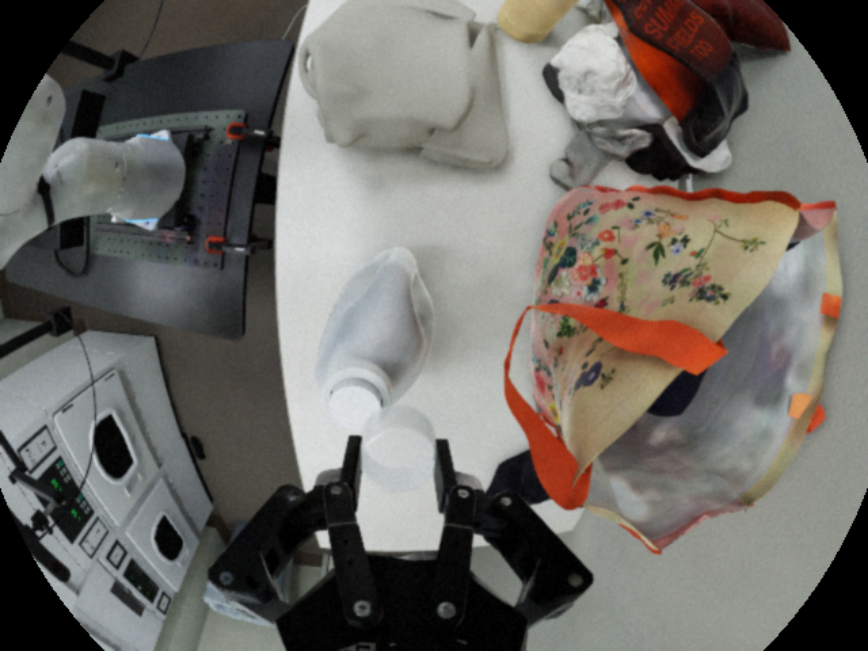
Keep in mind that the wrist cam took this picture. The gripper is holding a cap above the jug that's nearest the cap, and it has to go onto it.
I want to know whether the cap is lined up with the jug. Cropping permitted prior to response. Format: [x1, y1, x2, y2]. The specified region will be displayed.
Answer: [250, 300, 480, 530]
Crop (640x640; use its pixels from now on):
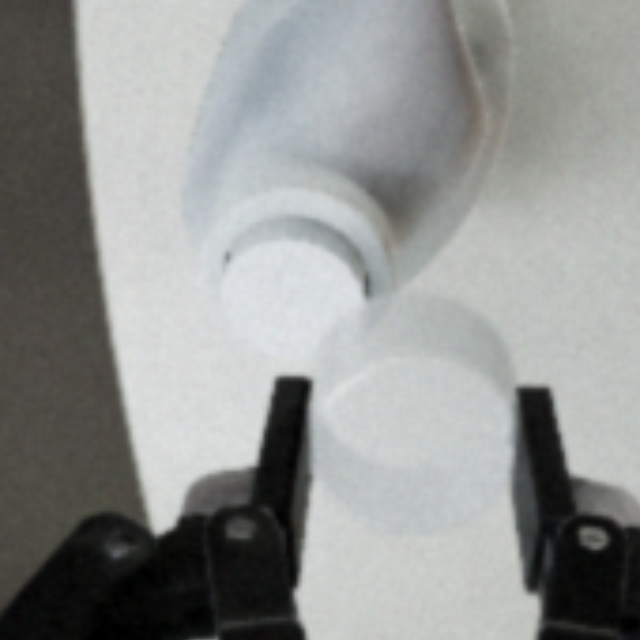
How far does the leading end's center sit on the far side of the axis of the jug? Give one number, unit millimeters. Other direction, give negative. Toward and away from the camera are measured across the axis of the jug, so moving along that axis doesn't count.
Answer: -15.8
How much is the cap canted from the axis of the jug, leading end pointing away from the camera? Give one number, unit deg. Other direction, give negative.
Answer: +9.6
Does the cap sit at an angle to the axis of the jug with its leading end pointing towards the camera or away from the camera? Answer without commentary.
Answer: Away
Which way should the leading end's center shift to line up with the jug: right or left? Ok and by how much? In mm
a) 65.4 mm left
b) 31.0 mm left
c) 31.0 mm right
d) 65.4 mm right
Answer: b
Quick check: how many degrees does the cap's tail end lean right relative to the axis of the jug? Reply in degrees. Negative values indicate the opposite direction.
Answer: -1.6
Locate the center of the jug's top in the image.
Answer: [291, 302]
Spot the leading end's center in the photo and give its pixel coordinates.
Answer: [412, 385]
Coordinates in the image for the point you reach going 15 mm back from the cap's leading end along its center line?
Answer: [413, 420]
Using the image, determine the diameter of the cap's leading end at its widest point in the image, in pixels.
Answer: 206
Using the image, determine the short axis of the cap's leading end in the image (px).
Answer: 178
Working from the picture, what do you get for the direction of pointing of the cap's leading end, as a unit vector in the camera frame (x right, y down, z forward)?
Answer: [-0.11, -0.15, 0.98]
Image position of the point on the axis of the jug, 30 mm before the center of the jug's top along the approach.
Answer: [279, 368]
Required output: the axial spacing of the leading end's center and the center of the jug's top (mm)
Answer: 51.1
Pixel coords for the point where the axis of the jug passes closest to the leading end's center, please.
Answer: [269, 424]
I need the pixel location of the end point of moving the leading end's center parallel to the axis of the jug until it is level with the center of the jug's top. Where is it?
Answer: [410, 266]
